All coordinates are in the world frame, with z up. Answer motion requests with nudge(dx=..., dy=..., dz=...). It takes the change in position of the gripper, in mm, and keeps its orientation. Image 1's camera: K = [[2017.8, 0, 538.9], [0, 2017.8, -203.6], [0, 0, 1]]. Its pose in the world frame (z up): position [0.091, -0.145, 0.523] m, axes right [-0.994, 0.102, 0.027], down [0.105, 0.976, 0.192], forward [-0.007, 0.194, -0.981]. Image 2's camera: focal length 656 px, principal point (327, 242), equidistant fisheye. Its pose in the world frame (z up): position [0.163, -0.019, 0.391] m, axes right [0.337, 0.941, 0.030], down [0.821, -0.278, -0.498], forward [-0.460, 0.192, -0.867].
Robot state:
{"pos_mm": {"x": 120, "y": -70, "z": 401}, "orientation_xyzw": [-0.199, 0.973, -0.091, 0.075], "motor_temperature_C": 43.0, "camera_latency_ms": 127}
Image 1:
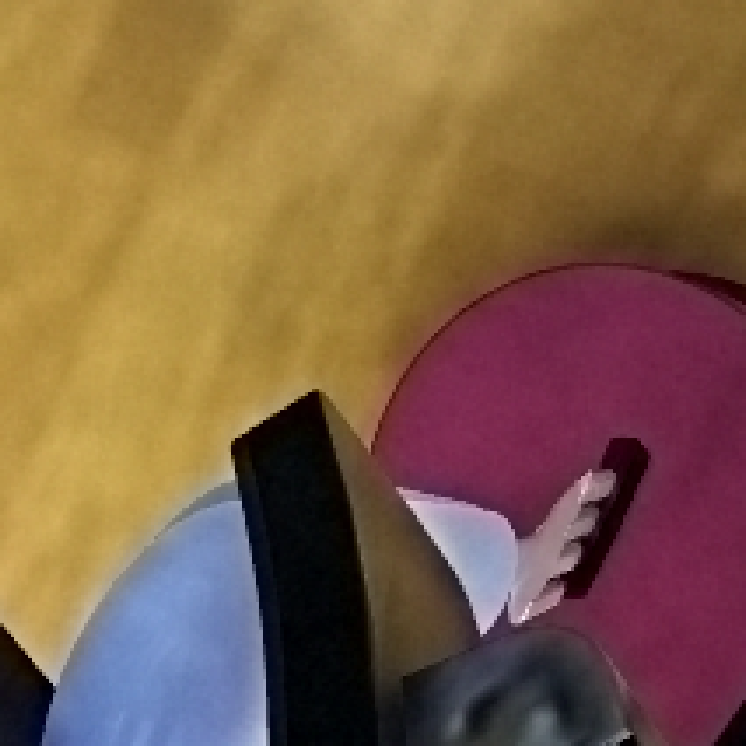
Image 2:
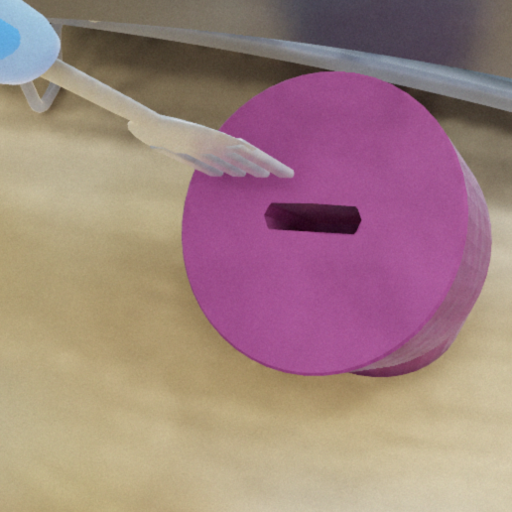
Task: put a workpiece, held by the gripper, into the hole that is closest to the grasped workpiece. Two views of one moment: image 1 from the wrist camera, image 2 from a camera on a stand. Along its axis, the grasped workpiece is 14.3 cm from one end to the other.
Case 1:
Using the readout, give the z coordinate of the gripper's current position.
401 mm
